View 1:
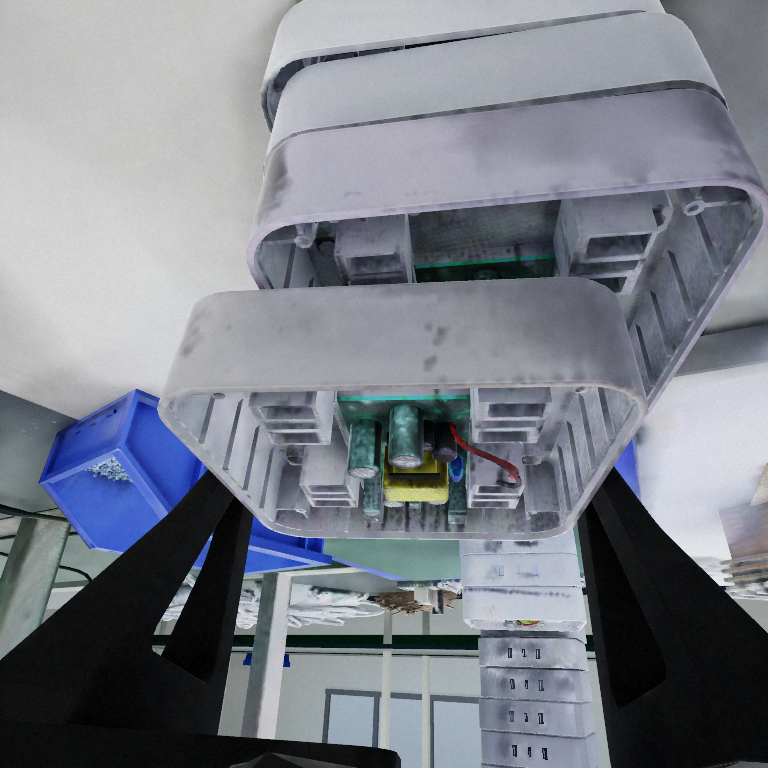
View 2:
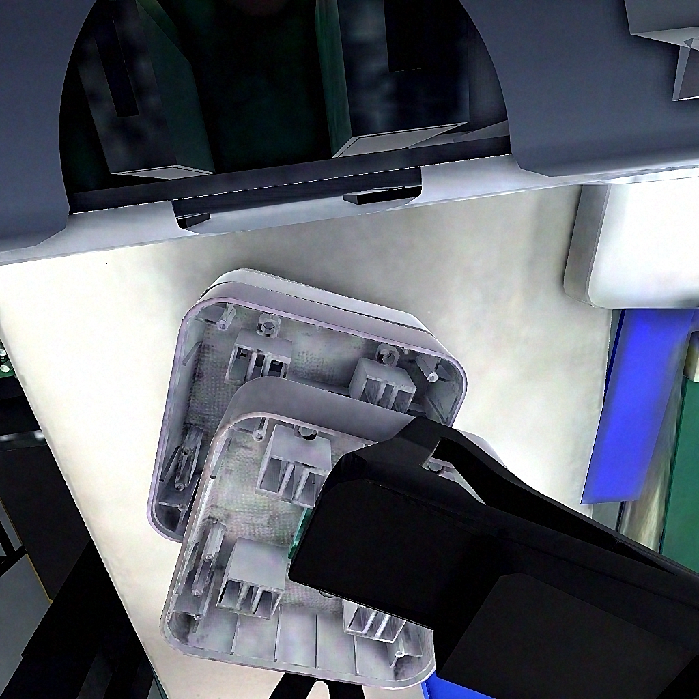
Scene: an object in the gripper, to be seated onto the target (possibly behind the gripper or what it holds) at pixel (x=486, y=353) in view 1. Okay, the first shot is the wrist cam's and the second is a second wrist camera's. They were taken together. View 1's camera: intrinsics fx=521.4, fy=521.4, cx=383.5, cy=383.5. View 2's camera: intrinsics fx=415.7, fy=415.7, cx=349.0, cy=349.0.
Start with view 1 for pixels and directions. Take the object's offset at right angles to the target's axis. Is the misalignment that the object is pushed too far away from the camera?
Yes

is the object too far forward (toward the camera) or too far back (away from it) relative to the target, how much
too far back, 18 mm

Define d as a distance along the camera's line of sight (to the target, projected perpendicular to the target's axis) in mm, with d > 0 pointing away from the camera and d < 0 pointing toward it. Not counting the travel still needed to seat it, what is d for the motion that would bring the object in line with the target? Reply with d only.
-18

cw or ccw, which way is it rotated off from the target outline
cw

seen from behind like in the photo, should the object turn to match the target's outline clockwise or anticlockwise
anticlockwise

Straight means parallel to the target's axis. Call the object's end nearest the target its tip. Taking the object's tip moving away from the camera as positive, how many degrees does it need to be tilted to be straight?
-3°

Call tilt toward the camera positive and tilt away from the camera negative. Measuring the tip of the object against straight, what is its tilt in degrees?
-3°

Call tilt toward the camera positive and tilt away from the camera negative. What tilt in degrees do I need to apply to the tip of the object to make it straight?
+3°

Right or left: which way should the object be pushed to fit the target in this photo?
It should be pushed to the right.

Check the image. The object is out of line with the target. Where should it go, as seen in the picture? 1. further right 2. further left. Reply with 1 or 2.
1

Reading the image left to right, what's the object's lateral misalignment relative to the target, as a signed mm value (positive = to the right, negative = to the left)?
-21 mm
